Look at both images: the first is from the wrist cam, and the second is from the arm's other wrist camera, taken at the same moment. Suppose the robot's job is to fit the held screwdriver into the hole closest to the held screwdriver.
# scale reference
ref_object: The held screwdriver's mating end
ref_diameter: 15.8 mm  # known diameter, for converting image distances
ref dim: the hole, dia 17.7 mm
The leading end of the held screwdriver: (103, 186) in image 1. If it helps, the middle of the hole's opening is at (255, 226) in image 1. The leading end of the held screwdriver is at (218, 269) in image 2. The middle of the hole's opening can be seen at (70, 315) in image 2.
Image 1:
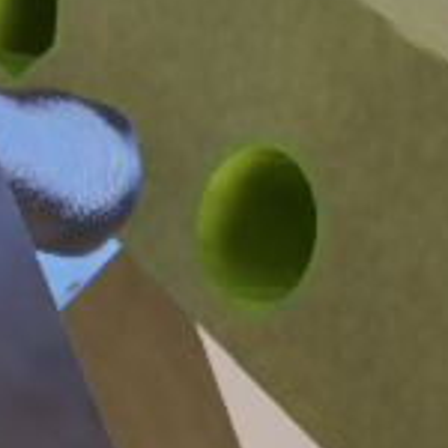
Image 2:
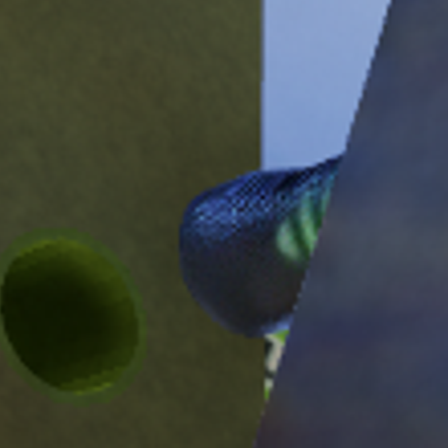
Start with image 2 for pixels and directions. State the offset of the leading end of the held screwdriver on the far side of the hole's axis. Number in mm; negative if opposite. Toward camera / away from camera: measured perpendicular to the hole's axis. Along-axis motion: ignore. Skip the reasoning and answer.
2.9
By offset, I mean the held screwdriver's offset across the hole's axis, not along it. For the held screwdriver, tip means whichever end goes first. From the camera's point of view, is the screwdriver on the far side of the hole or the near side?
The far side
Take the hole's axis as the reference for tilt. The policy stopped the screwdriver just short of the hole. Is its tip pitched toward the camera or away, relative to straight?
Its tip is pitched toward the camera.
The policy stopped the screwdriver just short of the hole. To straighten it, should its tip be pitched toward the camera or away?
Its tip should be pitched away from the camera.
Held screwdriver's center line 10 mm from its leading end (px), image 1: (29, 165)
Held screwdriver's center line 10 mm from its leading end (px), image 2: (289, 243)
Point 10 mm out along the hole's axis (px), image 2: (120, 297)
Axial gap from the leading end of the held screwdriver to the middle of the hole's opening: 23.3 mm
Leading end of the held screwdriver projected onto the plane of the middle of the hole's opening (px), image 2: (92, 313)
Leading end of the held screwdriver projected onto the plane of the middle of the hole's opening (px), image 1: (261, 200)
